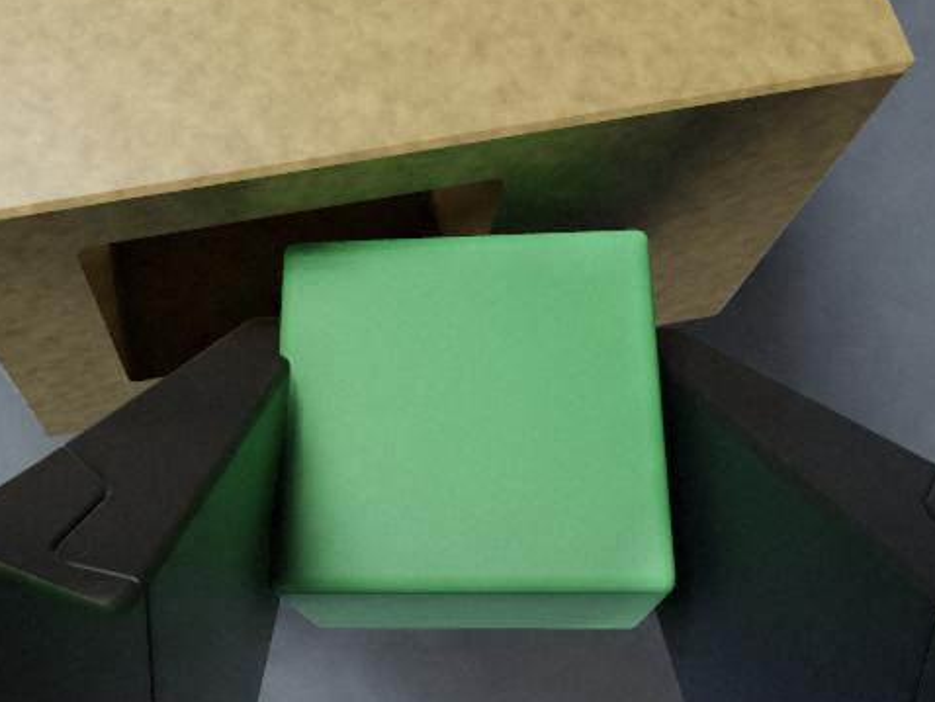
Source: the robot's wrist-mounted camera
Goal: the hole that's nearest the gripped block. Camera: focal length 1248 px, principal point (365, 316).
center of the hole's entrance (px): (297, 291)
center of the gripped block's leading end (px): (468, 278)
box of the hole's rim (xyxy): [74, 176, 506, 383]
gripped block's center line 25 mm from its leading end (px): (473, 560)
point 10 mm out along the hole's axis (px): (318, 394)
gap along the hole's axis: 2.4 mm
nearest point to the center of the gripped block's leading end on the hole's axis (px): (302, 315)
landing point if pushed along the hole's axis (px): (462, 254)

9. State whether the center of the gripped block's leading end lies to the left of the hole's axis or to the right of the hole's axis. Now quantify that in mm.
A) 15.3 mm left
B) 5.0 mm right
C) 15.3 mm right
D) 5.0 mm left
C

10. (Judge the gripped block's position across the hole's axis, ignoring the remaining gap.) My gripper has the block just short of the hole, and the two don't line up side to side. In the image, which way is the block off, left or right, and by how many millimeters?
Right, 15.3 mm

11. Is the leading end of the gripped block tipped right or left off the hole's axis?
right

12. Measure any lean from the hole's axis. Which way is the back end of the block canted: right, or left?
It's canted left.

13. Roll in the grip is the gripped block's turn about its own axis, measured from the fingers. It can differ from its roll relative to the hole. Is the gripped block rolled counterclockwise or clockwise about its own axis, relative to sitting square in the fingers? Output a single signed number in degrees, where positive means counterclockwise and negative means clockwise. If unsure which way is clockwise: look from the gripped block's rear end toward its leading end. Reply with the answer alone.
6

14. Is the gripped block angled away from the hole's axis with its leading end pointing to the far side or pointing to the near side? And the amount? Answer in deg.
near side, 1°

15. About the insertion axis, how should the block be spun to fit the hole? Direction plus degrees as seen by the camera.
CW 8°
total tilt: 13°
